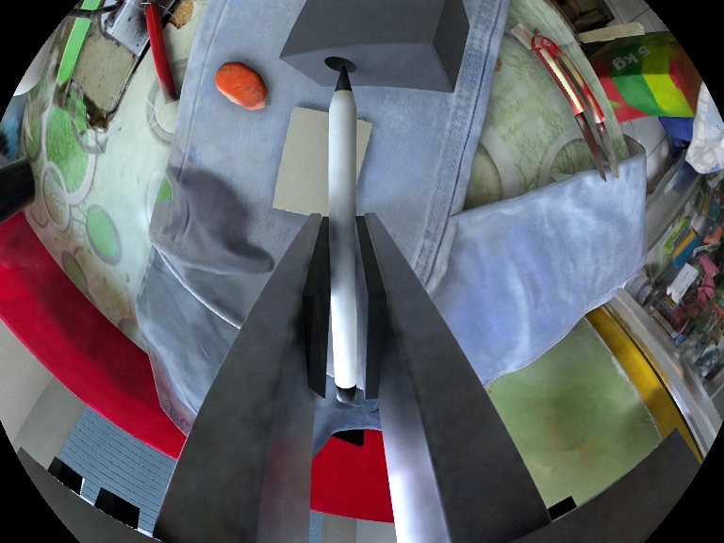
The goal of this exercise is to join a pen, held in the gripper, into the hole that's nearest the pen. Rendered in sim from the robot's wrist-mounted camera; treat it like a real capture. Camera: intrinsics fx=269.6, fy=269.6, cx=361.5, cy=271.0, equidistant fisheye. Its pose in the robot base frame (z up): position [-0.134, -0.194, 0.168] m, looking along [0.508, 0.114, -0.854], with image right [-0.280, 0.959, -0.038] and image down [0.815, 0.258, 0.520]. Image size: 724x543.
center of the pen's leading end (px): x=344, y=64
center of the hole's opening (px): x=340, y=65
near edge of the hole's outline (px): x=343, y=57
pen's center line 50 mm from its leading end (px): x=342, y=198
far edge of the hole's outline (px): x=338, y=71
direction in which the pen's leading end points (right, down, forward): [0.00, -0.96, -0.28]
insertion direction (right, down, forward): [0.28, -0.93, -0.24]
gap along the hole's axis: 1.6 mm
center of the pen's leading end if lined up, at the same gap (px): x=339, y=68
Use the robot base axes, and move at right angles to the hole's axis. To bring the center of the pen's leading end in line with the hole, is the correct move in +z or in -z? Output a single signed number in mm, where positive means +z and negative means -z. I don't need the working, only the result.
-3.7
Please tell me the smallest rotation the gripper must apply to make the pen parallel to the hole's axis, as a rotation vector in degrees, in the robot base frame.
[5, -1, -15]
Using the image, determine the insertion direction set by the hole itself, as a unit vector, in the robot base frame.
[-0.96, 0.00, -0.29]
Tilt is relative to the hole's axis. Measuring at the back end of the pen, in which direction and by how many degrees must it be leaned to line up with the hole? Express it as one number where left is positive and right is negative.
+15.9°
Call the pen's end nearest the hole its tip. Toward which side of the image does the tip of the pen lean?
Left
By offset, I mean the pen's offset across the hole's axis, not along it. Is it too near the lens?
Yes
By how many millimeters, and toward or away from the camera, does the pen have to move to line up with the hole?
4.1 mm away from the camera.
